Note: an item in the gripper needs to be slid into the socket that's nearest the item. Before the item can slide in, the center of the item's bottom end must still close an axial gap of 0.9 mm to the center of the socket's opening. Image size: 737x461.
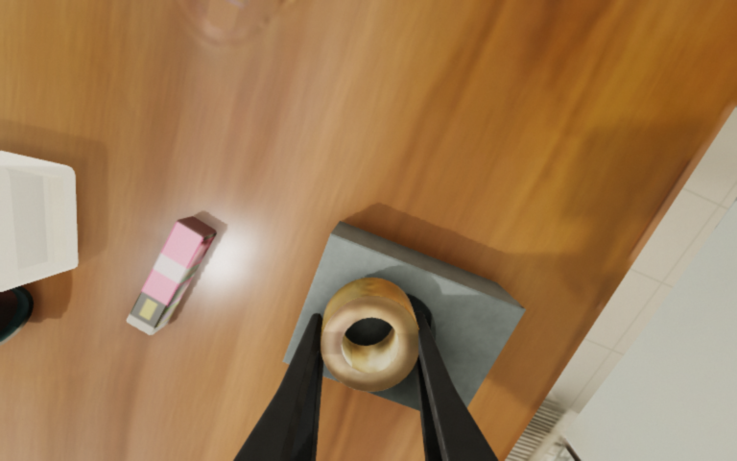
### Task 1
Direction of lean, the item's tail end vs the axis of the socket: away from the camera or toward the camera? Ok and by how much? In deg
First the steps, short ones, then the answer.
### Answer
If it were straight, the item would be seen about 32° from end-on
It's seen about 33° from end-on
Its tail end leans 33 - 32 = 1° away from the camera, so its leading end points toward the camera
Final answer: Away, 1°
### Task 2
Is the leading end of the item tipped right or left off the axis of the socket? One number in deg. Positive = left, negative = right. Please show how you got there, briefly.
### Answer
Leading end at [367, 322]
10 mm back along its center line: [366, 334]
If it were straight, that would be at [366, 334]
The difference has a component of 0.3 px right
At about 2.27 px/mm, that's 0.3 / 2.27 = 0.1 mm
Its tail end leans asin(0.1 / 10) = 1° that way, so its leading end points left
Final answer: 1
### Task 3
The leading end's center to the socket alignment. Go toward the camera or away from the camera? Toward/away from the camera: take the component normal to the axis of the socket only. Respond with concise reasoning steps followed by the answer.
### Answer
Leading end at [367, 322], socket at [387, 336]
Gap along the axis ≈ 0.9 mm
Pushed straight in, it lands at [367, 320]
Its miss has a component of 15.9 px toward the camera
Scale that way ≈ 1.84 px/mm
Offset = 15.9 / 1.84 = 8.6 mm
Final answer: Away
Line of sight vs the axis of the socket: 35°
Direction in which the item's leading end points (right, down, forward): [0.02, -0.23, 0.97]
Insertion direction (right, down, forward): [0.03, -0.22, 0.97]
